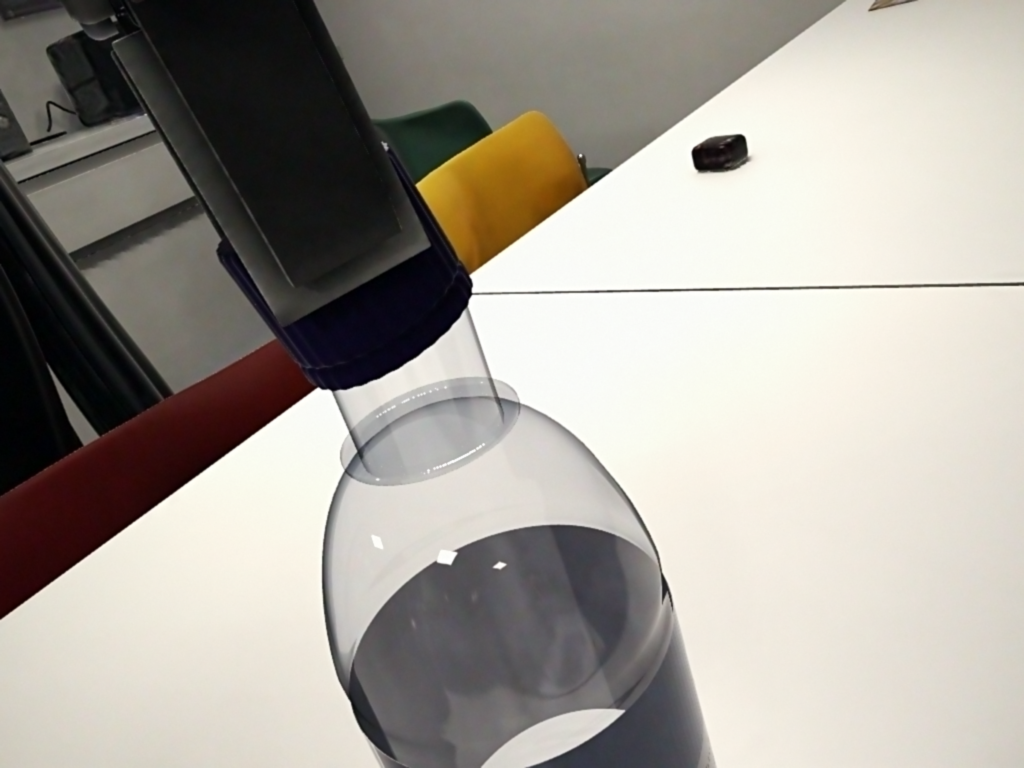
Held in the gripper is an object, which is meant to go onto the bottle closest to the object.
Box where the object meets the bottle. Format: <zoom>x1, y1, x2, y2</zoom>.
<zoom>280, 260, 620, 600</zoom>
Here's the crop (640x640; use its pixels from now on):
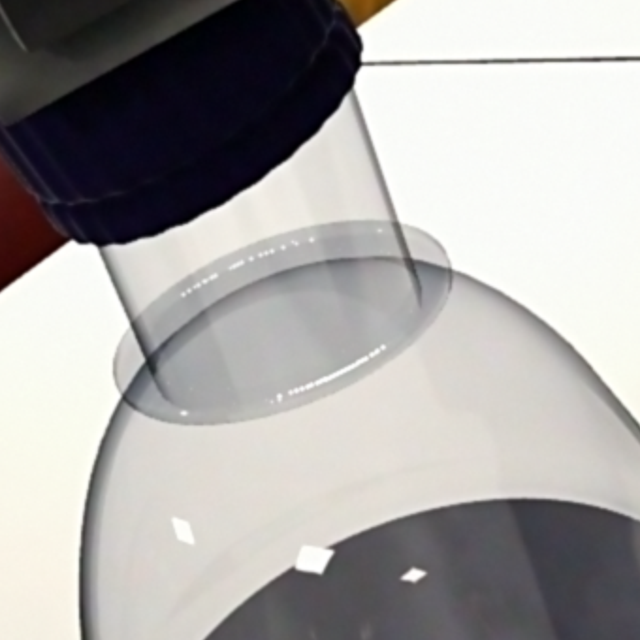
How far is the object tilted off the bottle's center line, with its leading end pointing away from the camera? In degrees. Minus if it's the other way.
3
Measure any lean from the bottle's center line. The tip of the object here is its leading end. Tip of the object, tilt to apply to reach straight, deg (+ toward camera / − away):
3°
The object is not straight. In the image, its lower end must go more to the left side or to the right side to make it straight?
left
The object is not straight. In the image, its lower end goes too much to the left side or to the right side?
right
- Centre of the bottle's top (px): (279, 307)
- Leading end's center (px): (211, 132)
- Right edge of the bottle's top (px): (444, 243)
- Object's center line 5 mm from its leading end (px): (179, 85)
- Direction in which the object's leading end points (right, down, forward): [0.46, 0.75, 0.48]
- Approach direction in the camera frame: [0.28, 0.86, 0.43]
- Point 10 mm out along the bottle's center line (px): (241, 208)
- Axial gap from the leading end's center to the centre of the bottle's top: 17.1 mm
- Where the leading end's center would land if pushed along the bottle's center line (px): (277, 304)
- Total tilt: 13°
